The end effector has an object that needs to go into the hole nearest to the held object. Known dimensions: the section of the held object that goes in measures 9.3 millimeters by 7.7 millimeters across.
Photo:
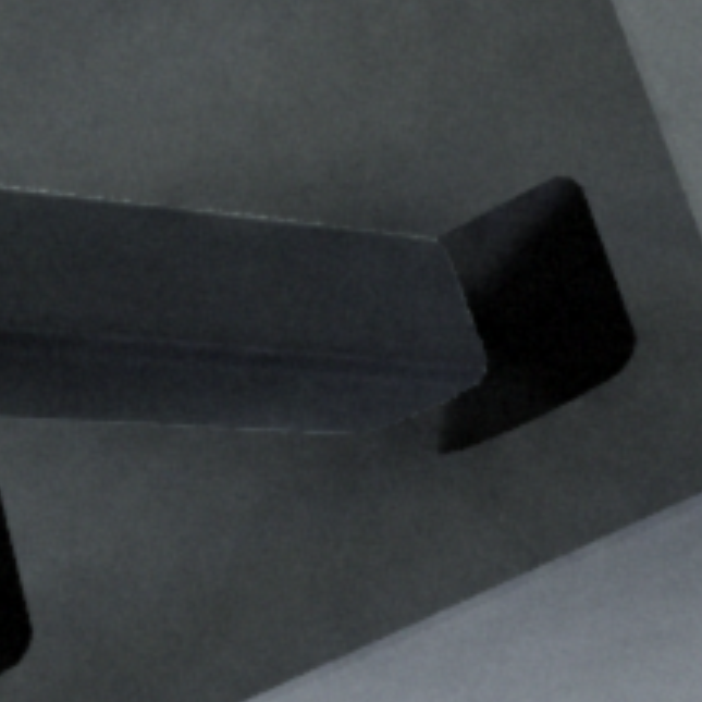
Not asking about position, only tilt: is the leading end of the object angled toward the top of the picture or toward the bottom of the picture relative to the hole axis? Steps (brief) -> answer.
Leading end at (401, 338)
20 mm back along its center line: (145, 318)
If it were straight, that would be at (140, 224)
The difference has a component of 82.8 px toward the bottom of the picture
At about 22.0 px/mm, that's 82.8 / 22.0 = 3.8 mm
Its rear end leans asin(3.8 / 20) = 11° that way, so its leading end points toward the top of the picture
Answer: up
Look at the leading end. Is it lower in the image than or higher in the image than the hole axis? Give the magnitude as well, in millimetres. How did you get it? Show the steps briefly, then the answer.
Leading end at (401, 338), hole at (502, 318)
Gap along the axis ≈ 6.3 mm
Pushed straight in, it lands at (476, 371)
Its miss has a component of 59.0 px toward the bottom of the picture
Scale that way ≈ 20.32 px/mm
Offset = 59.0 / 20.32 = 2.9 mm
Answer: 2.9 mm lower
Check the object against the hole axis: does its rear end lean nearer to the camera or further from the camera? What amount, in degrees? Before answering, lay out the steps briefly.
Leading end at (401, 338)
20 mm back along its center line: (145, 318)
If it were straight, that would be at (140, 224)
The difference has a component of 34.1 px nearer to the camera
At about 17.43 px/mm, that's 34.1 / 17.43 = 2.0 mm
Its rear end leans asin(2.0 / 20) = 6° that way, so its leading end points further from the camera
Answer: 6° nearer
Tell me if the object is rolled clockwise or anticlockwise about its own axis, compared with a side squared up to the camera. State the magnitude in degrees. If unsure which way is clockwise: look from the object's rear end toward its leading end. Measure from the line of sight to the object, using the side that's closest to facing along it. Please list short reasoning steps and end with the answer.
Across its leading end, its midline runs from (374, 263) to (429, 413)
Square to the camera, that would run from (402, 258) to (400, 418)
So it's rolled about 25° anticlockwise
Answer: 25° anticlockwise
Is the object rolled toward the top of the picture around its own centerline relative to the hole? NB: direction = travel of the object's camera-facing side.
no
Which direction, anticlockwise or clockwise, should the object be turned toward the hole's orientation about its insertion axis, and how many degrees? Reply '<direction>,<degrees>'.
anticlockwise,4
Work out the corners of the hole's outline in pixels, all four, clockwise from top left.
(368, 273), (574, 166), (646, 365), (430, 469)
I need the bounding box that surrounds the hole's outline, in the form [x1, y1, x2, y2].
[368, 166, 646, 469]
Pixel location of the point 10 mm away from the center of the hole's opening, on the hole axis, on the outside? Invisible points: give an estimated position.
(381, 263)
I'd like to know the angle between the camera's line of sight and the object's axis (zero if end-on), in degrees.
33
